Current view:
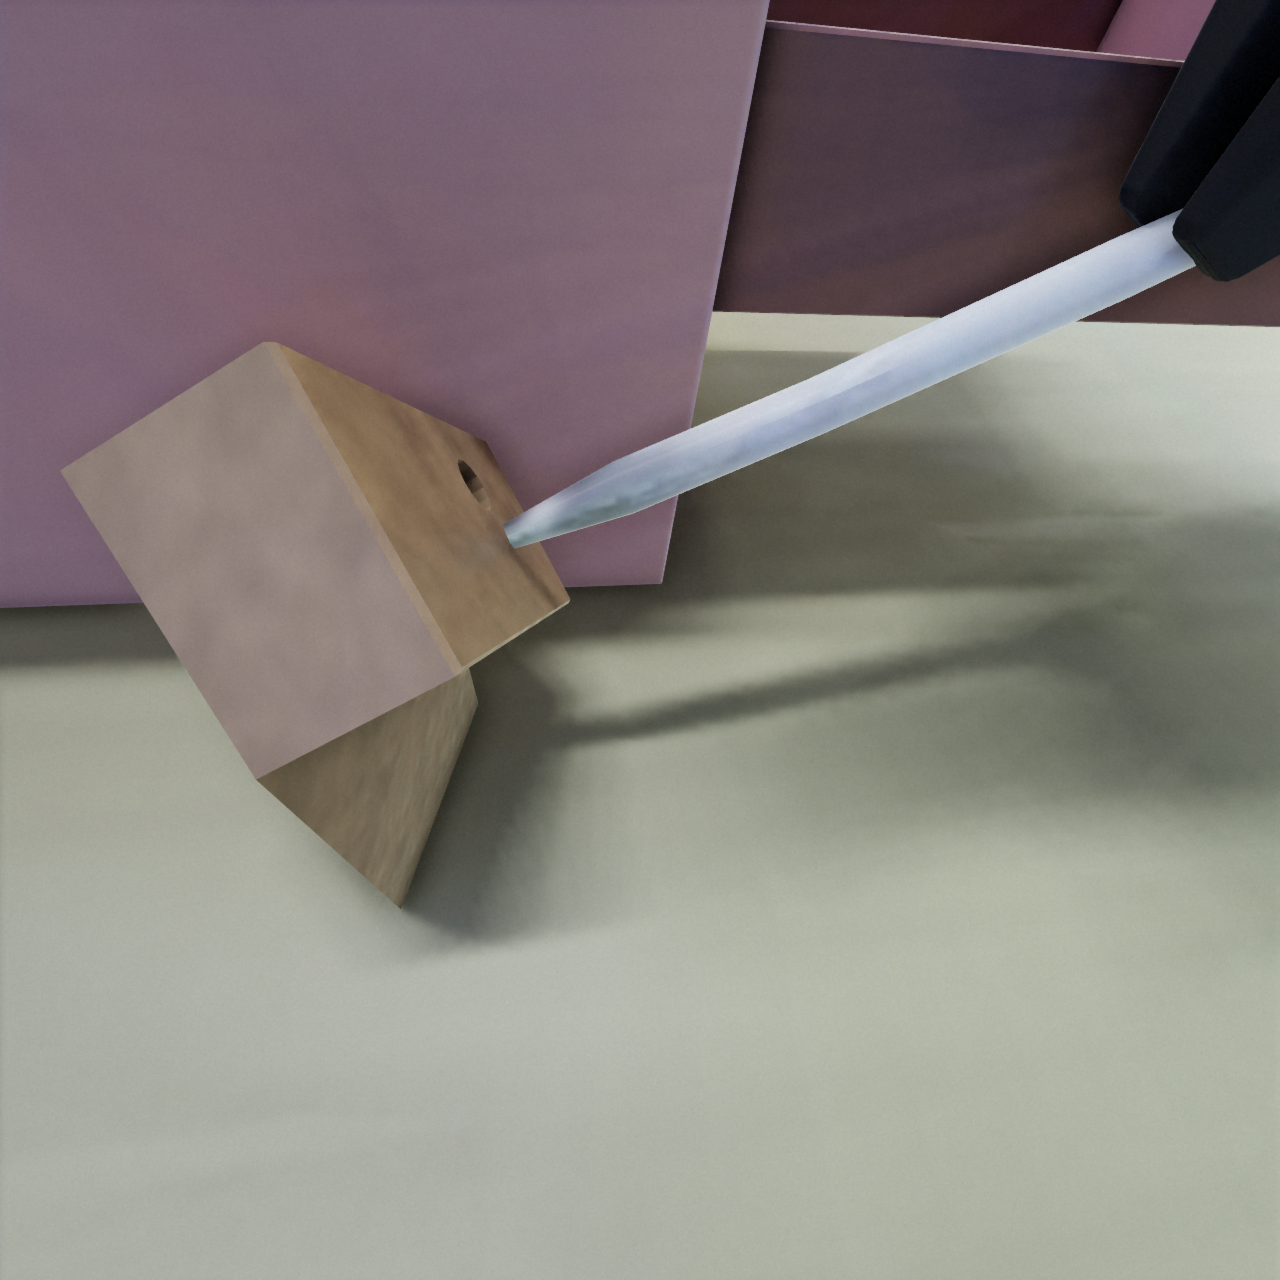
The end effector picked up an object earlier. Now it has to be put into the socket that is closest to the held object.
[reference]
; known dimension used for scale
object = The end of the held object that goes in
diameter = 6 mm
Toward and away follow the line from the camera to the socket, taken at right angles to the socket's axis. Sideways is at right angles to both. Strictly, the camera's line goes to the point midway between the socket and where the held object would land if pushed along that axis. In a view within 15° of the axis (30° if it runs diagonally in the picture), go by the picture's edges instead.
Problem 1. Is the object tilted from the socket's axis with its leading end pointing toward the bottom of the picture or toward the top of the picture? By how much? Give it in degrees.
up, 5°
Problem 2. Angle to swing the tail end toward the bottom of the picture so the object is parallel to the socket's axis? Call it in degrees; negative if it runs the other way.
-5
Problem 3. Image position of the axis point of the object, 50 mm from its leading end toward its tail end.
(891, 368)
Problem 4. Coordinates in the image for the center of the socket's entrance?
(474, 485)
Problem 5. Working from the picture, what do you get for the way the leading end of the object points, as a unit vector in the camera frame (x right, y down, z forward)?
[-0.92, 0.40, 0.02]
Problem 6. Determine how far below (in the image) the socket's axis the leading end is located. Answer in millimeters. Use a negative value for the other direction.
7.2
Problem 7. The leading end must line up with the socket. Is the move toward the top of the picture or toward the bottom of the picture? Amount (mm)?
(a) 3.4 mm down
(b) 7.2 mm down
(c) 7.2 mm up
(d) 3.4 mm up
c
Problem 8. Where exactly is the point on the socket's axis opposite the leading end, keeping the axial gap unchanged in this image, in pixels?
(482, 480)
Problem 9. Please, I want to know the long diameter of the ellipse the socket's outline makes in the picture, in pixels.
60 px
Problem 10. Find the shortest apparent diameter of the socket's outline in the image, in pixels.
13 px
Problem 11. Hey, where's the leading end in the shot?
(509, 536)
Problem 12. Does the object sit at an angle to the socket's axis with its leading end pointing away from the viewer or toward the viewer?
toward
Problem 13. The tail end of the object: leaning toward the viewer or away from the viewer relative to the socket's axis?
away
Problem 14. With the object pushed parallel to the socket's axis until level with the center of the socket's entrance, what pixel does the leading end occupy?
(501, 540)
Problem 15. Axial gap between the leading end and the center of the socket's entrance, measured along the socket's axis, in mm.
1.1 mm
